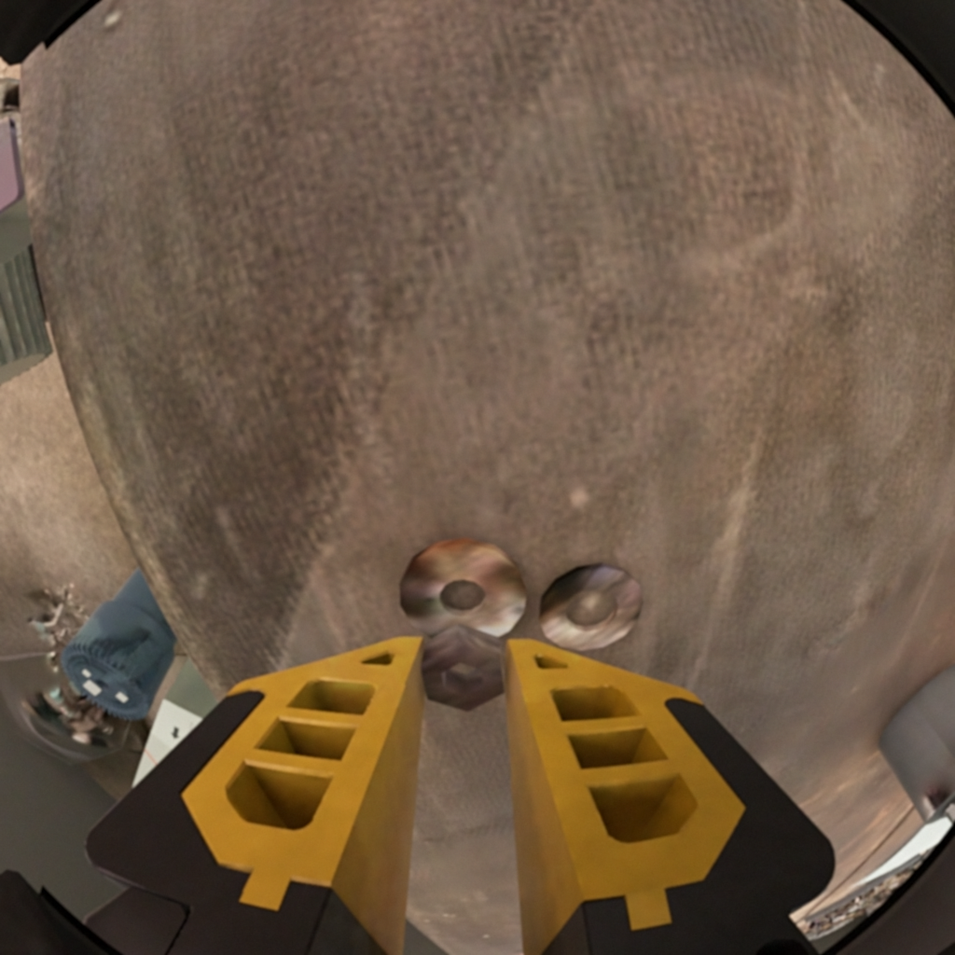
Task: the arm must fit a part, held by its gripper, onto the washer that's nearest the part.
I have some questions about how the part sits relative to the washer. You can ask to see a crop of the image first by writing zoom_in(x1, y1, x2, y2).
zoom_in(340, 450, 600, 710)
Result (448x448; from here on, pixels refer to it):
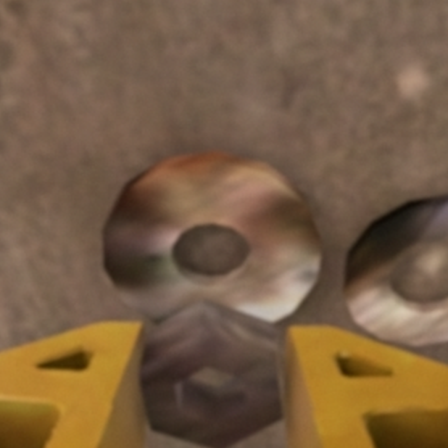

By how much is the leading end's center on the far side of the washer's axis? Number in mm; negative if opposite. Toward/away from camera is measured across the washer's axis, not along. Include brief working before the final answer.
Leading end at [212, 358], washer at [211, 255]
Gap along the axis ≈ 19.6 mm
Pushed straight on, it lands at [212, 258]
Its miss has a component of 2.3 px away from the camera
Scale that way ≈ 5.87 px/mm
Offset = 2.3 / 5.87 = 0.4 mm
Final answer: 0.4

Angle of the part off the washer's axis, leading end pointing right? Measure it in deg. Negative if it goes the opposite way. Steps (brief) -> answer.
Leading end at [212, 358]
10 mm back along its center line: [210, 416]
If it were straight, that would be at [212, 421]
The difference has a component of 1.9 px left
At about 9.4 px/mm, that's 1.9 / 9.4 = 0.2 mm
Its rear end leans asin(0.2 / 10) = 1° that way, so its leading end points right
Final answer: 1

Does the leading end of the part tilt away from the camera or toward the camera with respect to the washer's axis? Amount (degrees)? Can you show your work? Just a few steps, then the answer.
If it were straight, the part would be seen about 44° from end-on
It's seen about 39° from end-on
Its rear end leans 44 - 39 = 5° toward the camera, so its leading end points away from the camera
Final answer: Away, 5°

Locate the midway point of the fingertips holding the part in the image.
[212, 357]

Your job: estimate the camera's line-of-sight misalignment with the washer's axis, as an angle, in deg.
37°

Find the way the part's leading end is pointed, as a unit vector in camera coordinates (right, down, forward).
[-0.01, -0.31, 0.95]
